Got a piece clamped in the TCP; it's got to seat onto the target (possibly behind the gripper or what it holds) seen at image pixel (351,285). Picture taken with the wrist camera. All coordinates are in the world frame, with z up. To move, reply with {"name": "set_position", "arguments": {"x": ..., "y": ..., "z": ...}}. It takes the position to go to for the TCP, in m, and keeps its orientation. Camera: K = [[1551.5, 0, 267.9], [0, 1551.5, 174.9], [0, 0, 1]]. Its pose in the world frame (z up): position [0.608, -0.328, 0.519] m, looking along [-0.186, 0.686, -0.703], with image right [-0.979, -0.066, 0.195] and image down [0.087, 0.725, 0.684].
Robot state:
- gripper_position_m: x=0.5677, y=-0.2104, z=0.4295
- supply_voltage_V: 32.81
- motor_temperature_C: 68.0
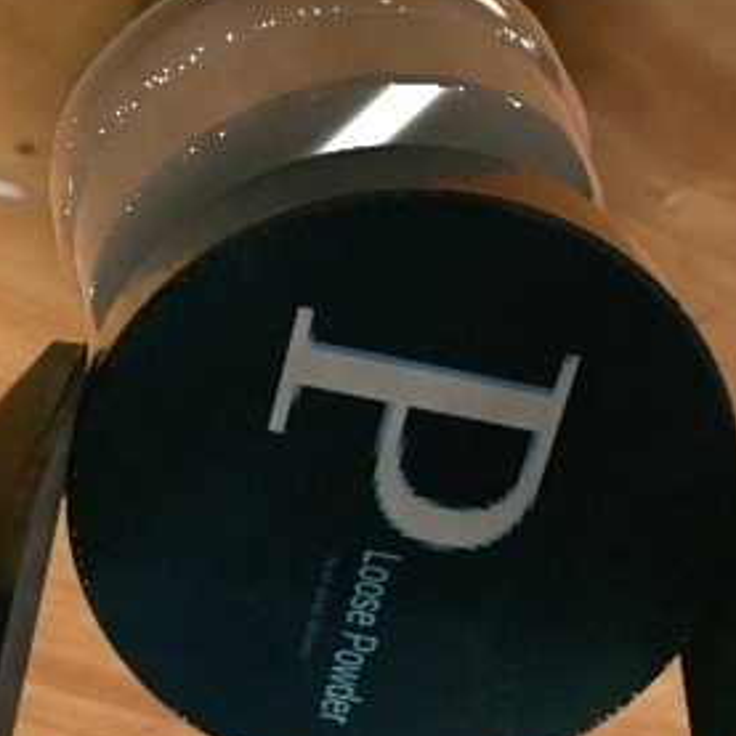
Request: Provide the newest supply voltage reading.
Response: 32.81 V

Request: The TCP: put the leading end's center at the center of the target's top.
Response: {"name": "set_position", "arguments": {"x": 0.5685, "y": -0.2156, "z": 0.4126}}
